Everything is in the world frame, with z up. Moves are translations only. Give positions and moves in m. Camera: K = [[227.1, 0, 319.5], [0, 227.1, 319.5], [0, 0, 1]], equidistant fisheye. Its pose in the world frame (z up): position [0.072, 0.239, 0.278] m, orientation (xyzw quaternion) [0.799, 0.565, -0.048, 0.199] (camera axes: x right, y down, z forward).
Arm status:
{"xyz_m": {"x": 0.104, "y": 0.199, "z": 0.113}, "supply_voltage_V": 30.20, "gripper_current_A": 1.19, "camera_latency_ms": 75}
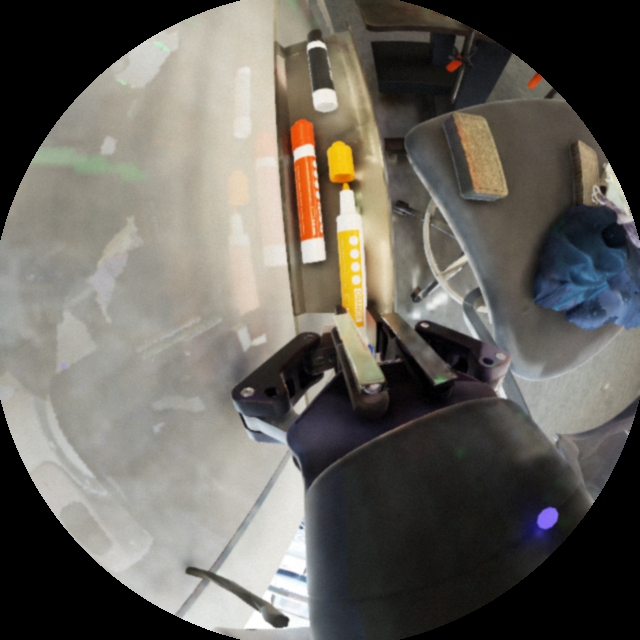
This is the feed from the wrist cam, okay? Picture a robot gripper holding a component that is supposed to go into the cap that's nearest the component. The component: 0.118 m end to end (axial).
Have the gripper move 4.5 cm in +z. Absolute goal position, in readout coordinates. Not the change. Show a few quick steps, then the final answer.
Now at {"x": 0.104, "y": 0.199, "z": 0.113}
Move by {"x": 0.000, "y": 0.000, "z": 0.045}
x: 0.104 + 0.000 = 0.104
y: 0.199 + 0.000 = 0.199
z: 0.113 + 0.045 = 0.158
So: {"x": 0.104, "y": 0.199, "z": 0.158}
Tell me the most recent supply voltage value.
30.20 V
